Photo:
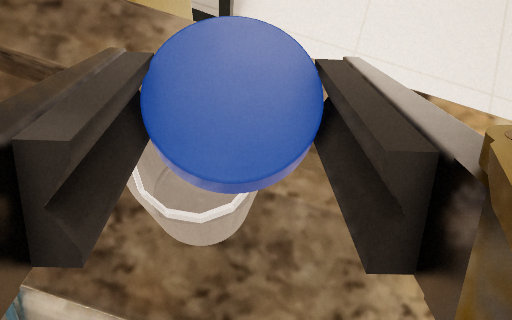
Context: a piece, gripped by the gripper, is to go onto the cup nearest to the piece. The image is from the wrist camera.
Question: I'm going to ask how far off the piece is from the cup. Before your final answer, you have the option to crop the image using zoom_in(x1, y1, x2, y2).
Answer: zoom_in(70, 10, 370, 310)
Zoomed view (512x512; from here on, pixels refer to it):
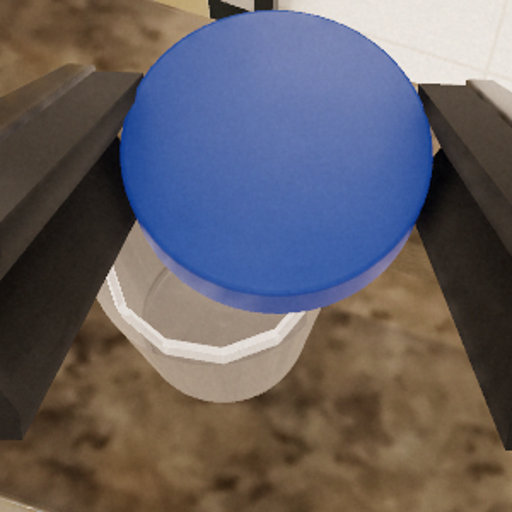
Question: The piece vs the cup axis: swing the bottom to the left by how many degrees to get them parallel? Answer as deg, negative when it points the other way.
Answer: 1
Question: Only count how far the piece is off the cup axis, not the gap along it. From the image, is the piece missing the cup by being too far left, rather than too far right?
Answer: No
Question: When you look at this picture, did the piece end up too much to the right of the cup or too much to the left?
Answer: right
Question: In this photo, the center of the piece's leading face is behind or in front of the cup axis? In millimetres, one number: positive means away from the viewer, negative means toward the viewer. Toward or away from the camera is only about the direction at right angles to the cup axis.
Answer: 5
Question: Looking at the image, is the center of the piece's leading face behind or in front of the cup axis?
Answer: behind
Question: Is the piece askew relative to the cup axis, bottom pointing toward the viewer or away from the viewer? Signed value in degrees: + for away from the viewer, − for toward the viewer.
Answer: 2
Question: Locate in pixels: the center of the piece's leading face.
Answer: (277, 171)
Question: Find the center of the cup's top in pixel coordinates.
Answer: (213, 244)
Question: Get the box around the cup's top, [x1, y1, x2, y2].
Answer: [101, 144, 324, 353]
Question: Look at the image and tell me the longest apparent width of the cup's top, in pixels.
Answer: 224 px
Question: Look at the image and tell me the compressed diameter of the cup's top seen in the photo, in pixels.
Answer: 207 px
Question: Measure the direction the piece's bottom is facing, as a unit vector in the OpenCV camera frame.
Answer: [-0.05, 0.30, 0.95]
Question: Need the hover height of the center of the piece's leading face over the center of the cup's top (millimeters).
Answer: 20 mm
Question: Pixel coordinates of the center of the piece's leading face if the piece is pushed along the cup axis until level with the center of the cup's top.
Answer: (275, 217)
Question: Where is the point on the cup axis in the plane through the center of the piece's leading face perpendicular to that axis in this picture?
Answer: (207, 201)
